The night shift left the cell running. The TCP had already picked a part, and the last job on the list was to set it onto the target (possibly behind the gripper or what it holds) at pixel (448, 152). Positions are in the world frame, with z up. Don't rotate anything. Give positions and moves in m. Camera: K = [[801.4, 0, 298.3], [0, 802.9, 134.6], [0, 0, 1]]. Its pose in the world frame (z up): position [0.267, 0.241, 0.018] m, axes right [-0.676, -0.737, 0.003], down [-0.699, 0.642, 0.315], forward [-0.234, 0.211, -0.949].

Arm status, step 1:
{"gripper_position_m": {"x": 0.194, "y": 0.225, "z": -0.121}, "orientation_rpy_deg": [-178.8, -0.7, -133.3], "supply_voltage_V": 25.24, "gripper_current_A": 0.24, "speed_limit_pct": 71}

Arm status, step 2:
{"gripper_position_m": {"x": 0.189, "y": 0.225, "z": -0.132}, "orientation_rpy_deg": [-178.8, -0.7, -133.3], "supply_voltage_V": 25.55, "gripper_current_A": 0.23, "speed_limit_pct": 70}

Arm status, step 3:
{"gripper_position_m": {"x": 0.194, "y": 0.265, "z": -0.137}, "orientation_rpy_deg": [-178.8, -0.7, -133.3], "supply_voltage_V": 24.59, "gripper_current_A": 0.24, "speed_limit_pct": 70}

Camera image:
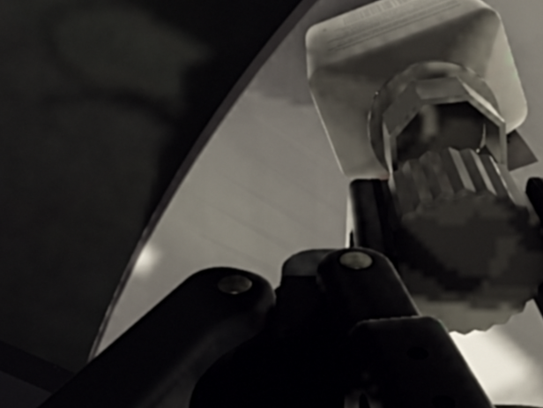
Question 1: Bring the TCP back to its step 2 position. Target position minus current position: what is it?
{"x": -0.005, "y": -0.040, "z": 0.005}
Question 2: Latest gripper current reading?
0.24 A
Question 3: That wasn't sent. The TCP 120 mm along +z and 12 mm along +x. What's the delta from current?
{"x": 0.012, "y": 0.000, "z": 0.120}
